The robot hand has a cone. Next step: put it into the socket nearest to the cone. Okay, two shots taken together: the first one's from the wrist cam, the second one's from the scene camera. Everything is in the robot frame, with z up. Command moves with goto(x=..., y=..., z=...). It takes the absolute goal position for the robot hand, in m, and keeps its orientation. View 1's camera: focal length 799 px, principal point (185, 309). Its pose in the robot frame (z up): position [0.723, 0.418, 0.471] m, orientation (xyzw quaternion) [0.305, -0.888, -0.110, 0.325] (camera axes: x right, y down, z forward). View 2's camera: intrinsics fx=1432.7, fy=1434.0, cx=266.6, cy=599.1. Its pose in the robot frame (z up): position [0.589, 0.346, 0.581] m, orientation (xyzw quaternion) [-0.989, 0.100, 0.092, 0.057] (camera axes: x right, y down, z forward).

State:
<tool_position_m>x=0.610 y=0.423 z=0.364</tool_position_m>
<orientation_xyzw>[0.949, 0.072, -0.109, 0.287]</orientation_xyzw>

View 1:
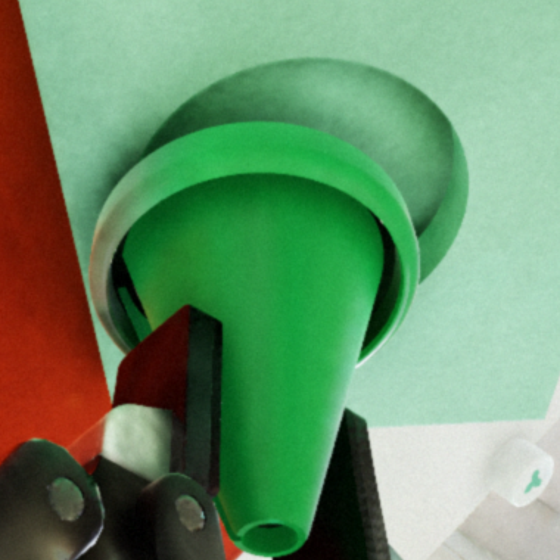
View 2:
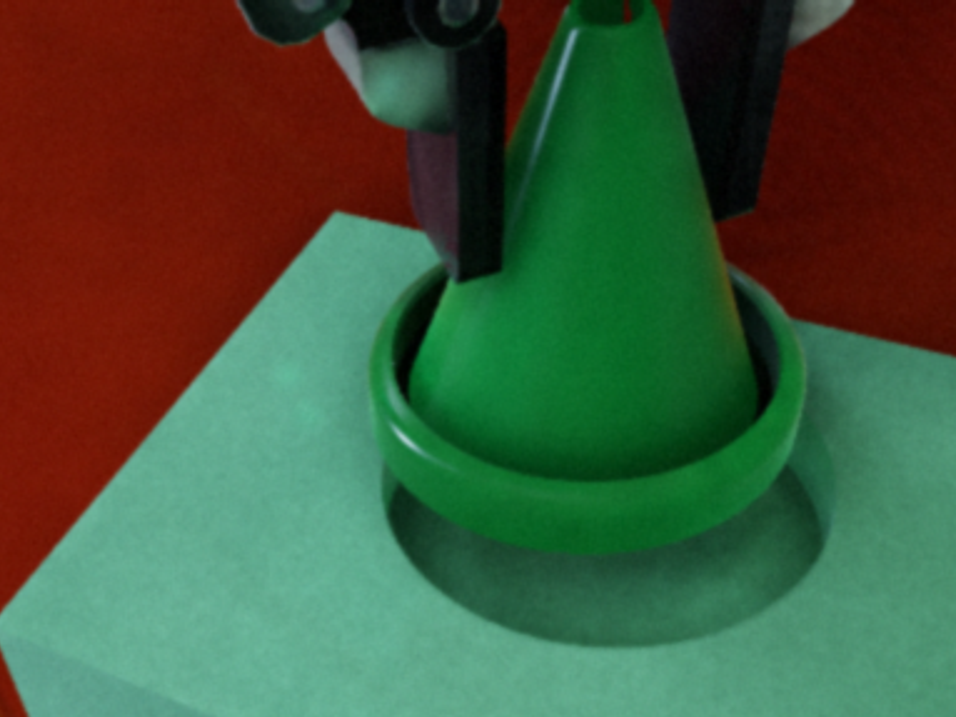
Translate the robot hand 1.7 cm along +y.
goto(x=0.610, y=0.440, z=0.364)
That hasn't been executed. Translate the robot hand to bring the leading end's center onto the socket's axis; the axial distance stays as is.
goto(x=0.612, y=0.412, z=0.371)
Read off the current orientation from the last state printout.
[0.949, 0.072, -0.109, 0.287]
